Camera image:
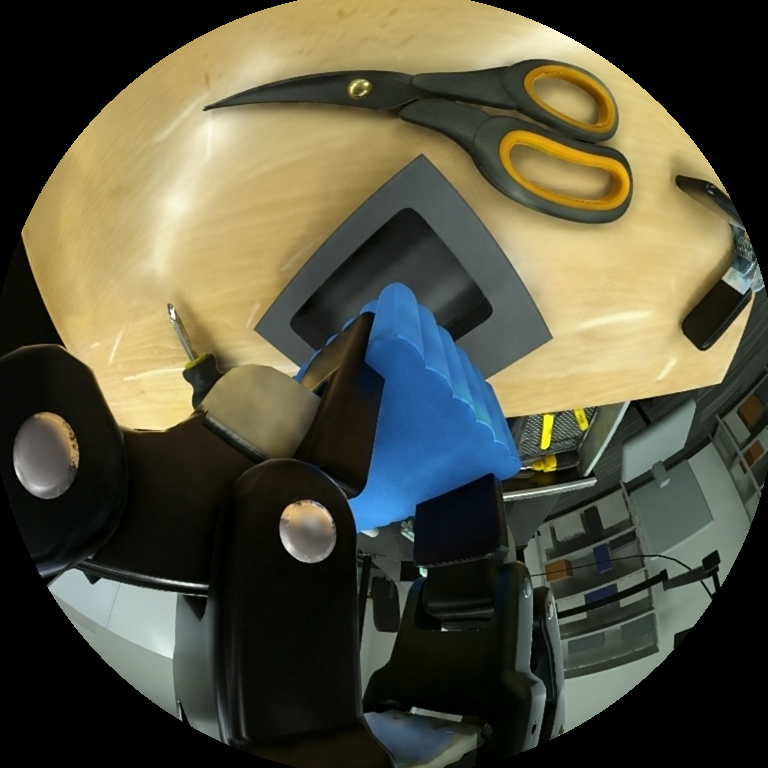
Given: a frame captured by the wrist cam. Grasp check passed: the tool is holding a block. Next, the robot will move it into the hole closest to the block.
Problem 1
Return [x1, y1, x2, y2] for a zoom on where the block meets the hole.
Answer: [220, 140, 630, 550]
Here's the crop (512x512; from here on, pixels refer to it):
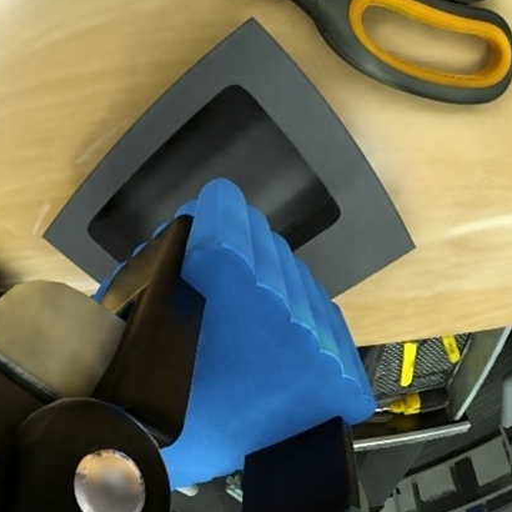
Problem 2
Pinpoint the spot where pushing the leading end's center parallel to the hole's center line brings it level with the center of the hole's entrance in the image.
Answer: (202, 259)
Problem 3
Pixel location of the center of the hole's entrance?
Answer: (206, 221)
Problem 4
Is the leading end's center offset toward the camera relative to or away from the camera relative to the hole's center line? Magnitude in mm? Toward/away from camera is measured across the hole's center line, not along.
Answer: Away, 13.7 mm
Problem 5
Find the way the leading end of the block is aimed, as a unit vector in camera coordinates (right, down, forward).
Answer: [0.06, -0.61, 0.79]
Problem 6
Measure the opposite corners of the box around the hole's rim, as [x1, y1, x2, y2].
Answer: [79, 78, 347, 322]
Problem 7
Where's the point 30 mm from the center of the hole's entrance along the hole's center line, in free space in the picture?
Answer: (195, 280)
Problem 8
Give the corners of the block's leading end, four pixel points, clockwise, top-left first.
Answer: (53, 332), (222, 169), (347, 315), (173, 412)
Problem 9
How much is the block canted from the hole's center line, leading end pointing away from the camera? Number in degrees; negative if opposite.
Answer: 2
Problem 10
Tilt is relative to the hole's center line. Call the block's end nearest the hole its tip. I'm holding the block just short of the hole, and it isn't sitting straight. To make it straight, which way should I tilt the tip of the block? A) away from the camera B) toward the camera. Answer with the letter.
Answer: B
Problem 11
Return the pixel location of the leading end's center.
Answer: (190, 326)
